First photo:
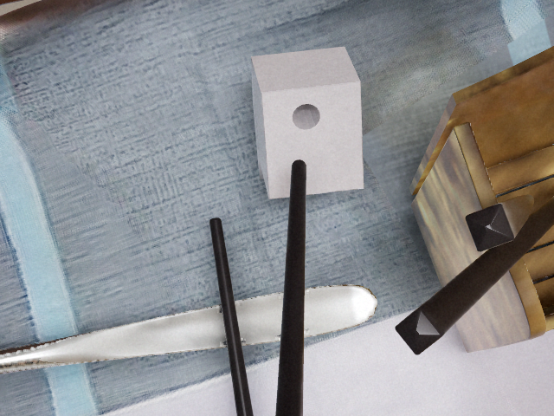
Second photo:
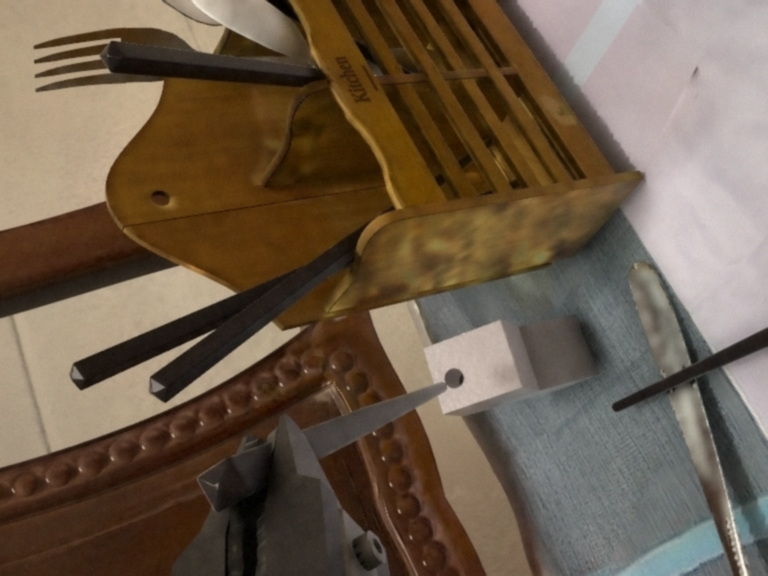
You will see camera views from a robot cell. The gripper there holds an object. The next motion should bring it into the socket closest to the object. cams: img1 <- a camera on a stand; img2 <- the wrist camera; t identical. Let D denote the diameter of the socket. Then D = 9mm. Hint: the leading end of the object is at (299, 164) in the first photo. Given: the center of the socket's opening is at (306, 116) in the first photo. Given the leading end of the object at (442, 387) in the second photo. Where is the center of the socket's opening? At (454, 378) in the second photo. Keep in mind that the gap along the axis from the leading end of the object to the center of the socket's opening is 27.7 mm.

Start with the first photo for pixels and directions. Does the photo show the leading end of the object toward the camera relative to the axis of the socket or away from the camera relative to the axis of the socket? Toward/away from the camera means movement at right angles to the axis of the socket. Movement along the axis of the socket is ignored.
Away

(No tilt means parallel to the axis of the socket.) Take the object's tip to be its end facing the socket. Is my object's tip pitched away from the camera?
No.

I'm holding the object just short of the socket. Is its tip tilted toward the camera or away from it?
Toward the camera.

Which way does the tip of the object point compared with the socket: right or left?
Right

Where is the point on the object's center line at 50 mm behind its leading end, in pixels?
(294, 272)

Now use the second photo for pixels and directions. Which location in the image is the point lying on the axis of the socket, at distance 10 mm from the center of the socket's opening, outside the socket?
(446, 377)

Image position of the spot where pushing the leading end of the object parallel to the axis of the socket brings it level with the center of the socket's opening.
(462, 390)

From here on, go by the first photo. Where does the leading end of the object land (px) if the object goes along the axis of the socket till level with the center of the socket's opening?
(287, 125)

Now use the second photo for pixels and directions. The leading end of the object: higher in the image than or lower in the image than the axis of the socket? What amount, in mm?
Lower, 4.6 mm
